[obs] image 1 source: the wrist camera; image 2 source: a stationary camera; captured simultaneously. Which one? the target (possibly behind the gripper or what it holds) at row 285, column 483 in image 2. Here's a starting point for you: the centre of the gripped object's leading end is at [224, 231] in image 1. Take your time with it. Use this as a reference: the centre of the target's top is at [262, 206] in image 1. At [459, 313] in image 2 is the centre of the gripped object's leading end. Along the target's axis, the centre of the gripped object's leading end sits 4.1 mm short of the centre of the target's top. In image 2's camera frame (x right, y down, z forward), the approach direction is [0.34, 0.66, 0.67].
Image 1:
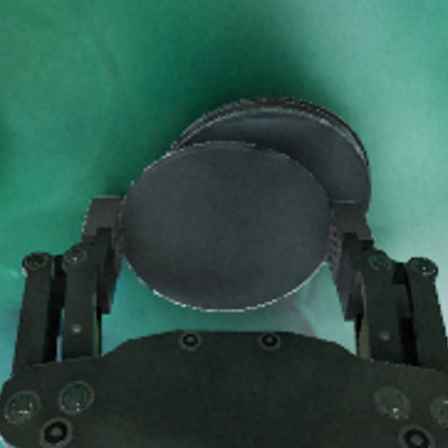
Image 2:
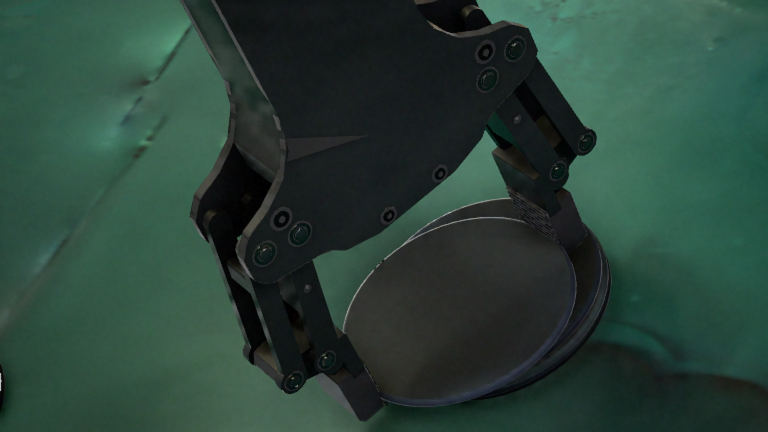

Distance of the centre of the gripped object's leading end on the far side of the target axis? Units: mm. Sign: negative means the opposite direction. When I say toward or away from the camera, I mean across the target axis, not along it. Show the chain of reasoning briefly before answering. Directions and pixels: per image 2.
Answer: Image 2: leading end at [459, 313], target at [483, 285]
Image 1: leading end at [224, 231], target at [262, 206]
Let g be the gap along the axis, d the offset away from image 2's camera, and s the offset to the right in image 2
s ≈ -8.7 mm
In image 2 it looks -3.8 mm out along the axis: 0.71 g + 0.7 d + 0.01 s = -3.8
In image 1 it looks 6.1 mm out along the axis: 0.64 g - 0.68 d + 0.35 s = 6.1
Solving: g = 4.2 mm, d = -9.5 mm
Answer: -9.5

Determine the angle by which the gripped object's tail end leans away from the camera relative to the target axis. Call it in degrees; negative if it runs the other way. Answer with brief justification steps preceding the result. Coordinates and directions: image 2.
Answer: Leading end at [459, 313]
10 mm back along its center line: [446, 287]
If it were straight, that would be at [446, 288]
The difference has a component of 0.6 px further from the camera
At about 2.73 px/mm, that's 0.6 / 2.73 = 0.2 mm
Its tail end leans asin(0.2 / 10) = 1° that way, so its leading end points nearer to the camera
Answer: 1

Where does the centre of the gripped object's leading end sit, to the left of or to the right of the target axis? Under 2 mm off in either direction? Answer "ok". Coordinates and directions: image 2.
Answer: Left

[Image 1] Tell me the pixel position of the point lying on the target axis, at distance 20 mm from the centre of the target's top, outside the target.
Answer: [268, 254]

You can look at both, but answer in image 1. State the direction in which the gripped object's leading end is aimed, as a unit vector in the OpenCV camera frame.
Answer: [0.03, -0.53, 0.85]

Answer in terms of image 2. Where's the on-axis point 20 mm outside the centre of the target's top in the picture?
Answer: [458, 235]

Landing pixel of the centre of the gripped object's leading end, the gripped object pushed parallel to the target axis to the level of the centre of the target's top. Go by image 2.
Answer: [464, 323]

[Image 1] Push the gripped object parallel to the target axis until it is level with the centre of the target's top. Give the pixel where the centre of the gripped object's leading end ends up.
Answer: [224, 221]

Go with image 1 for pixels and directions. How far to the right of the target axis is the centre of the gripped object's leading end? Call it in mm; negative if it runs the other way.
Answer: -11.8
